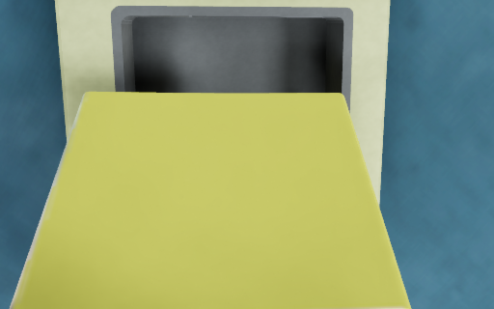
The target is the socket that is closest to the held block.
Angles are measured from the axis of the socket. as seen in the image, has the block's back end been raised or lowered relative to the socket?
it's been lowered.
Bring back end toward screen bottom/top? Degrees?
Toward screen top, 28°
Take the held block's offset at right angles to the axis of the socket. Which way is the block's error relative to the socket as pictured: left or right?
Left
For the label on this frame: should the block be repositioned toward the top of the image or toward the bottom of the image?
Top
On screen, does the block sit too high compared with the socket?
No
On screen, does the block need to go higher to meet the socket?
Yes
